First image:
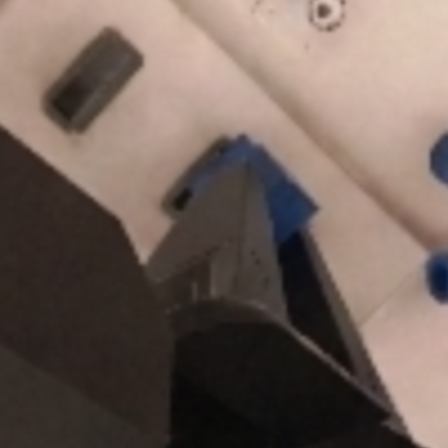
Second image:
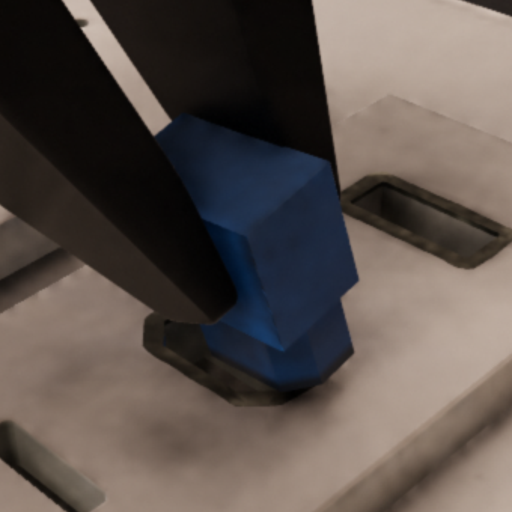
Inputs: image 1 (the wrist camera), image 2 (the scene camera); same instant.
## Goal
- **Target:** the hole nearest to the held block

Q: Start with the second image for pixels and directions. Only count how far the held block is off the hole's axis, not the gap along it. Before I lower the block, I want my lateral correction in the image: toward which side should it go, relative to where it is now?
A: The left.
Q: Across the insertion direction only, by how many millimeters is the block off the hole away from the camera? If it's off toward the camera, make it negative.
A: -3.0 mm
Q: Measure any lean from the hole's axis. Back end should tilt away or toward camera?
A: away
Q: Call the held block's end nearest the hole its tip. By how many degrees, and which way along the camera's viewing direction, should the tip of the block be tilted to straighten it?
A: 4.7° toward the camera
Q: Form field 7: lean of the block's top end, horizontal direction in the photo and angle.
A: Left, 14.2°
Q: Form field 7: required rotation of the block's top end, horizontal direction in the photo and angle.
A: Right, 14.2°
